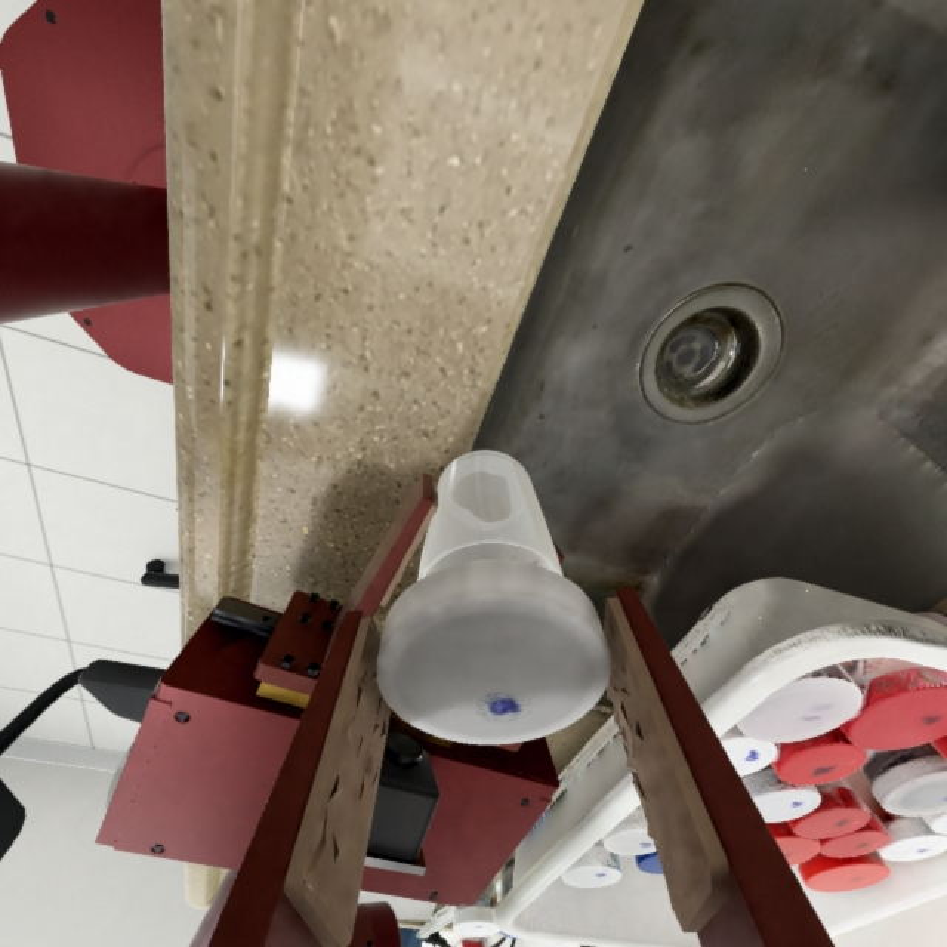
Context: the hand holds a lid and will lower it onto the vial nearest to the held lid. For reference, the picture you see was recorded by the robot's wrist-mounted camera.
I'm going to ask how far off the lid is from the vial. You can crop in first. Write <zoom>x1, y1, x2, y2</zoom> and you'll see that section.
<zoom>360, 360, 740, 740</zoom>
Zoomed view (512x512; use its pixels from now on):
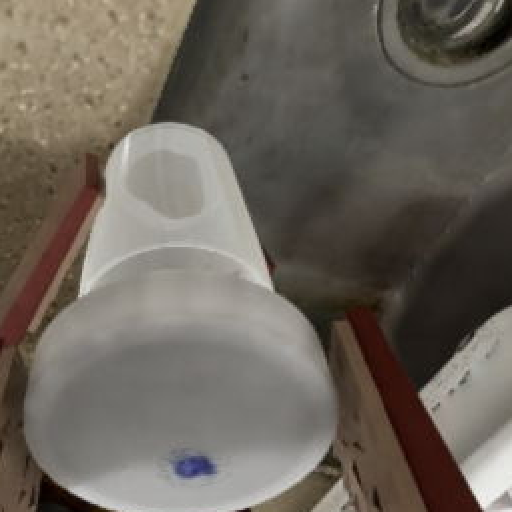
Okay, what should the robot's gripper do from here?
Shift the lid 11.5 mm away from the camera. Then slide it straight on.
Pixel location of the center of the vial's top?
(177, 323)
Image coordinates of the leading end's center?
(177, 378)
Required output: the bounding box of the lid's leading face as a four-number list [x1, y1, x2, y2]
[32, 267, 323, 464]
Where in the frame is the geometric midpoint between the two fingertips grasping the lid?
(178, 381)
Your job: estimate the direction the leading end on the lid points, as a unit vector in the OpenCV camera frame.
[-0.01, -0.48, 0.88]
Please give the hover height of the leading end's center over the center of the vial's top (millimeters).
21.3 mm
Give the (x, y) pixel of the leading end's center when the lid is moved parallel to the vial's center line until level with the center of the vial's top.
(172, 279)
